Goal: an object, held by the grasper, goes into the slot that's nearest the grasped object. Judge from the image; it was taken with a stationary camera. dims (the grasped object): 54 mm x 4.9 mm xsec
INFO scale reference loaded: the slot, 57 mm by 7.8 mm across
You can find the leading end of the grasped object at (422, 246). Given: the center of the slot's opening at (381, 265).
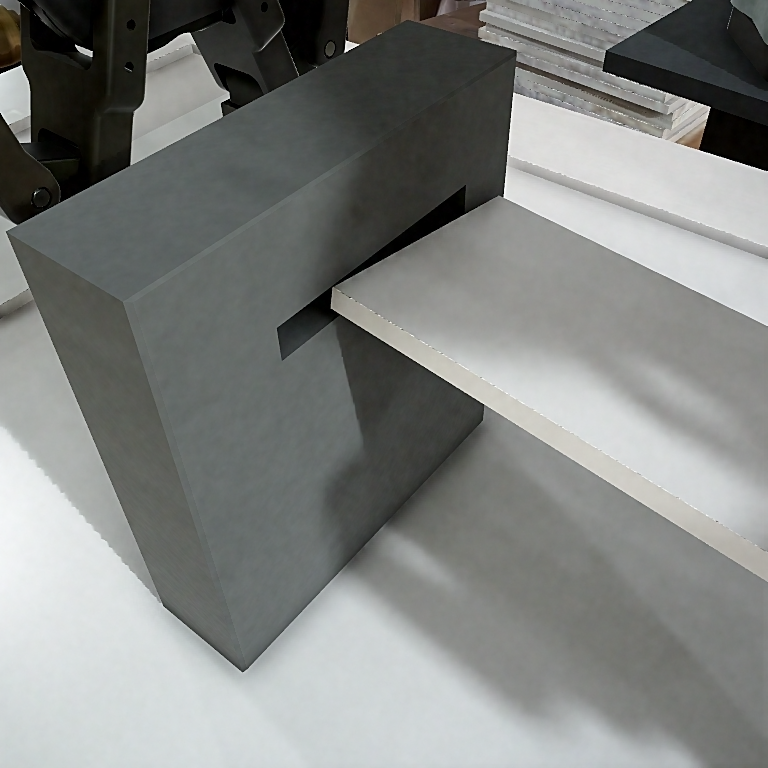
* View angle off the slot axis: 59°
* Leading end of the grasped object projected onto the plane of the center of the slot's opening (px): (418, 244)
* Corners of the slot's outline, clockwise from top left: (276, 328), (465, 184), (464, 216), (281, 361)

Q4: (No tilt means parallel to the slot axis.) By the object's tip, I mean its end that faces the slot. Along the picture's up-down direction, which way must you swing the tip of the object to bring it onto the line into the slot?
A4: Downward

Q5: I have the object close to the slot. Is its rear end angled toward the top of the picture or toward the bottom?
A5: Bottom
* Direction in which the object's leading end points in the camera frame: [-0.76, -0.50, 0.42]

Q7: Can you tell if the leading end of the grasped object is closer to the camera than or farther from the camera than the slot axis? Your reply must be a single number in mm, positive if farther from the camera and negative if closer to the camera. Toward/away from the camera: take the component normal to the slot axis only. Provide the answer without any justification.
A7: 10.1

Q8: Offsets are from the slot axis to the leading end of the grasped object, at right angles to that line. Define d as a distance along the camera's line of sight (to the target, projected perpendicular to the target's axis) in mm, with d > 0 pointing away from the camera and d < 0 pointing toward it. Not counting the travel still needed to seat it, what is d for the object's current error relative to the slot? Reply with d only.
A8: 10.1

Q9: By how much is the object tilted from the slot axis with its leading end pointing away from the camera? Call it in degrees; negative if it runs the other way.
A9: -1

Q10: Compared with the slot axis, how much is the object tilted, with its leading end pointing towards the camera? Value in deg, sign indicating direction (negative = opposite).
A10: 1
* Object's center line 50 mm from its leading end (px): (642, 367)

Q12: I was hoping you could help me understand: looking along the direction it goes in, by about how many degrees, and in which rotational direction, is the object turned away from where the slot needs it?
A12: 8° clockwise

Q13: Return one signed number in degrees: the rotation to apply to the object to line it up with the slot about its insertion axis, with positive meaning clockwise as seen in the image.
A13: -8
